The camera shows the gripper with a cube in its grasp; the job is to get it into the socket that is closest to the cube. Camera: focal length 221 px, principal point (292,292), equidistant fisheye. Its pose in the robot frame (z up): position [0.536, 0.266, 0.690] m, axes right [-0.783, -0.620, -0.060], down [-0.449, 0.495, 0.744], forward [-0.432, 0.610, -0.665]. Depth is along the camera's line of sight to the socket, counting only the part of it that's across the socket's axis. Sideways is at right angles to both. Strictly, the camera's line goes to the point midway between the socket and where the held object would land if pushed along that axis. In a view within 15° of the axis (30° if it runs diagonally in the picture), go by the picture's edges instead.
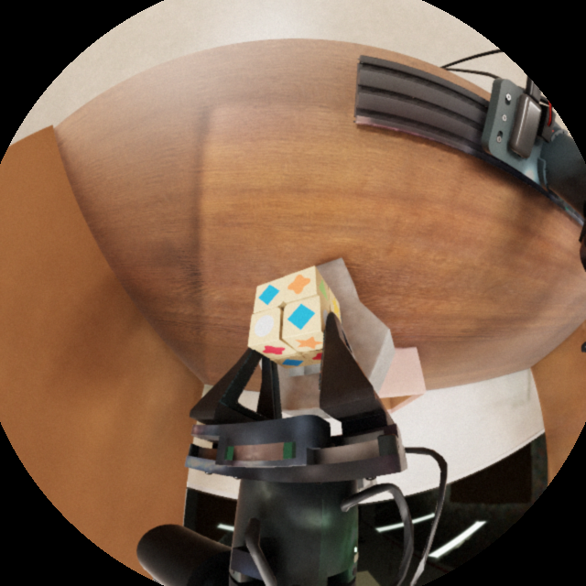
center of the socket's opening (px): (315,345)
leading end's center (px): (313,335)
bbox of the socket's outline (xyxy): [288, 315, 345, 376]
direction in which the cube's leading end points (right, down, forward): [0.47, 0.54, 0.70]
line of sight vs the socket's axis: 36°
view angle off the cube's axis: 34°
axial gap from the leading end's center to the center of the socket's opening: 19.9 mm
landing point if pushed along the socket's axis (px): (322,346)
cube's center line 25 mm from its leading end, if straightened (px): (299,319)
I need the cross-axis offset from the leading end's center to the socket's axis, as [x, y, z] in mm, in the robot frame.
[2.5, 5.7, -1.9]
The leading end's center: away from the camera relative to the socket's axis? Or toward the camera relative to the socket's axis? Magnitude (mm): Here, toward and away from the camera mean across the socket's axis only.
5.2 mm toward
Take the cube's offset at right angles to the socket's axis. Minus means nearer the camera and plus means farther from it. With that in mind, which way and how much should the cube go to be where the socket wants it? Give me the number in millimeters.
+5.2 mm
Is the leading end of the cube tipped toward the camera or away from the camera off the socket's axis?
away
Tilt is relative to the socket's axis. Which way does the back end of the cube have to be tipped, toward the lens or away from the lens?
Away from the lens
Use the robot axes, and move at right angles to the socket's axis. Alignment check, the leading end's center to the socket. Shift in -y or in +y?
+y
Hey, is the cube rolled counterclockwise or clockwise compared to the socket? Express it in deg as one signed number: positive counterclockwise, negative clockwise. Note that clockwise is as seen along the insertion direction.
1
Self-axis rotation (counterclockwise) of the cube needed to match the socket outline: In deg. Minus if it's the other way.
-1
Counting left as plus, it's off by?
-4.0 mm
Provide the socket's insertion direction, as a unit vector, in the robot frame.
[-0.92, 0.40, 0.00]
